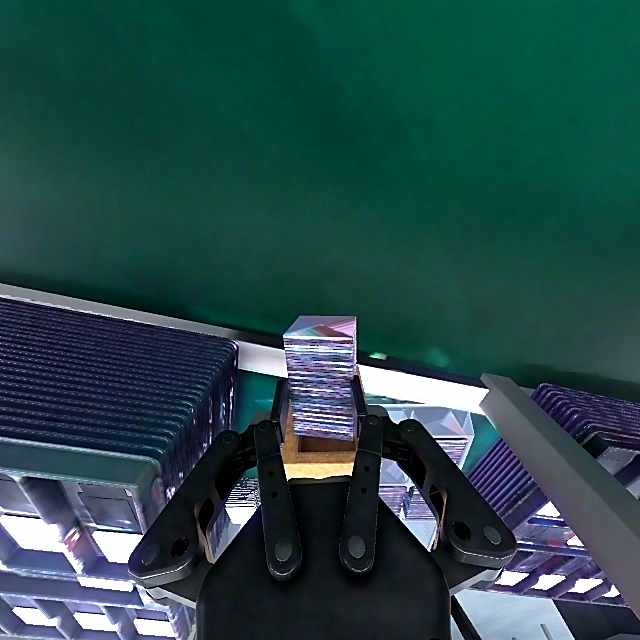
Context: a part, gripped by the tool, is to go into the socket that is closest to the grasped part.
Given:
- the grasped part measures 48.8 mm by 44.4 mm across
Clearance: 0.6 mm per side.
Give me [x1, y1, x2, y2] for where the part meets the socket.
[230, 300, 440, 510]
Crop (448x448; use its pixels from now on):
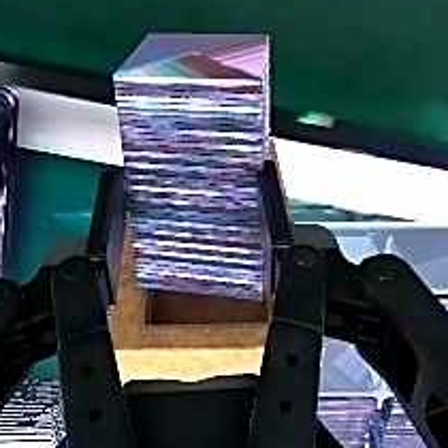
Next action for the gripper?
Tilt the part's rear end 7 deg nearer to the camera, pivoting on its leading end. Turn it 11 deg anticlockwise, as seen from its rear end. Shift the part 4.6 mm nearer to the camera. Then push it straight in.
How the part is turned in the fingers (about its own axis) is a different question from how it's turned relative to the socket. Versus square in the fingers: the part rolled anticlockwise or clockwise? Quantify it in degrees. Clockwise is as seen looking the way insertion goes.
Clockwise, 12 deg
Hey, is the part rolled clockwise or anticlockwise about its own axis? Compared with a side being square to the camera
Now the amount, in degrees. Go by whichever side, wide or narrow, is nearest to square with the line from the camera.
Clockwise, 12 deg
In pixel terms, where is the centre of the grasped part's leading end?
(207, 250)
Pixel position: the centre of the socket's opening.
(208, 272)
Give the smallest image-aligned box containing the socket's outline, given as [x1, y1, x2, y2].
[143, 227, 277, 325]
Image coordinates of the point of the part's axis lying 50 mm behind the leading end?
(202, 146)
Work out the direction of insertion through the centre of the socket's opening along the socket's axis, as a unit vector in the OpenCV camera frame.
[0.03, 0.90, 0.44]
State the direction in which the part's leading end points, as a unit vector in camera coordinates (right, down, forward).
[0.05, 0.94, 0.33]
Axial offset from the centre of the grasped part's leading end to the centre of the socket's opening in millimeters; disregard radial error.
7.0 mm
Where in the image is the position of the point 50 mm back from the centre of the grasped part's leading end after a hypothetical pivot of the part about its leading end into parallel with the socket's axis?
(205, 155)
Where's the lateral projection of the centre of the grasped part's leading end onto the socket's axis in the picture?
(208, 260)
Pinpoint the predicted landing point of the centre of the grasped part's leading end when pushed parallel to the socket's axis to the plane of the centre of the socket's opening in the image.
(208, 262)
